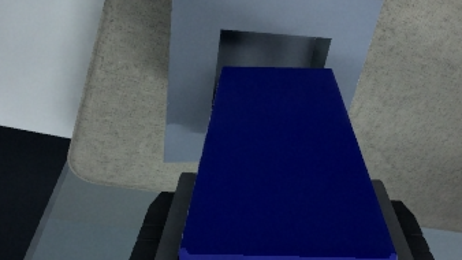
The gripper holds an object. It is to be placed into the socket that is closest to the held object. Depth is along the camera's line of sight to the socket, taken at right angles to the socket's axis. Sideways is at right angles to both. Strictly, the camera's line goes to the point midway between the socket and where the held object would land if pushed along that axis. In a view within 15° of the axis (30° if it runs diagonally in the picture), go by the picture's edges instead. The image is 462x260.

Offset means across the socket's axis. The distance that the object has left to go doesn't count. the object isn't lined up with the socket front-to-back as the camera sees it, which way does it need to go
forward, toward the camera
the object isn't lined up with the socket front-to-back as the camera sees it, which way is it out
back, away from the camera
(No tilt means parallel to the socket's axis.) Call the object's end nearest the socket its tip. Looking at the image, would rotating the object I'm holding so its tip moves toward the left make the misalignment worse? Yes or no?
No
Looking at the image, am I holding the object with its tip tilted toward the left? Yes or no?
No
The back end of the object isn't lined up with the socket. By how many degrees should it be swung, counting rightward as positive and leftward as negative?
+12°
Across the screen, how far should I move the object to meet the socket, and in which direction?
2 mm to the right
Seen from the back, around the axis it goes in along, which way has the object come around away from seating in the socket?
Counterclockwise
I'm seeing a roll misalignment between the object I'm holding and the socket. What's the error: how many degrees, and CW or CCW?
9° CCW
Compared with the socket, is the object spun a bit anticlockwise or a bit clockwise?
anticlockwise
